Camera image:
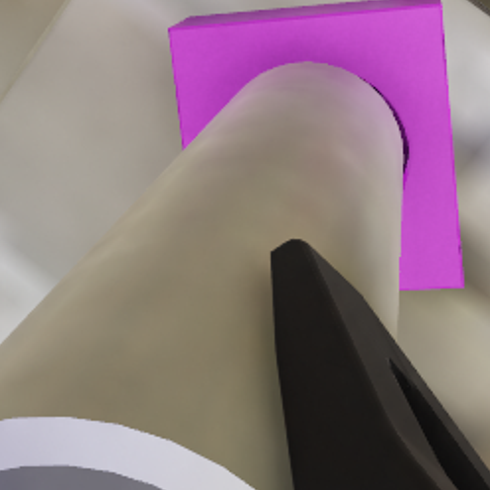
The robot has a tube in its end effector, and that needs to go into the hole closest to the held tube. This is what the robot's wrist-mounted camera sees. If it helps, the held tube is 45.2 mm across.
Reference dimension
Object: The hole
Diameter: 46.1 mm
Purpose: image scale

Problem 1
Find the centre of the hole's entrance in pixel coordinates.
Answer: (316, 157)

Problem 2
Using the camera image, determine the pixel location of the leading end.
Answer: (308, 155)

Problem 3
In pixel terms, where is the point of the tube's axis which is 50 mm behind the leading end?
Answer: (281, 219)

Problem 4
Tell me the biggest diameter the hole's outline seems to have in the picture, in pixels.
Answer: 186 px

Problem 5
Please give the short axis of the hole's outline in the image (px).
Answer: 178 px

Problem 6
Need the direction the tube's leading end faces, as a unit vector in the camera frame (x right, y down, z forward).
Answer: [0.14, -0.16, 0.98]

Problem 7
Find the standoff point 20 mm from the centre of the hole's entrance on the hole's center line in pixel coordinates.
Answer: (308, 179)

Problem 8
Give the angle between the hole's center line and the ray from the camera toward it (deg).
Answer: 16 degrees

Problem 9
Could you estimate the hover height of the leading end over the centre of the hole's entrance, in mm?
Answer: 8.8 mm

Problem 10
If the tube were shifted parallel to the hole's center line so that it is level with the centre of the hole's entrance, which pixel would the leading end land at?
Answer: (311, 146)

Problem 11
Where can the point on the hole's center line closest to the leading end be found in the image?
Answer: (312, 166)

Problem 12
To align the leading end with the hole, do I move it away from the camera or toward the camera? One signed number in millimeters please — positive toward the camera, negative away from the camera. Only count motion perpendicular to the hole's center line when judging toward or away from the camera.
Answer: -2.3

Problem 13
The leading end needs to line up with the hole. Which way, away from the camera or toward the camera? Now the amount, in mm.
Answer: Away, 2.3 mm

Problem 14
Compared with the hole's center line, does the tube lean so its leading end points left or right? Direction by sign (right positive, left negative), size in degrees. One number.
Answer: 1

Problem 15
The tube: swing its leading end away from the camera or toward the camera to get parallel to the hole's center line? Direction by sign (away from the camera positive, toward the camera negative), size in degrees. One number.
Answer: 0

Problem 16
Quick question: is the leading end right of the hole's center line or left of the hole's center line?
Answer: Left

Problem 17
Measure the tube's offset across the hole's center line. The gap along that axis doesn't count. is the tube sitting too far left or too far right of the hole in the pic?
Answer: too far left
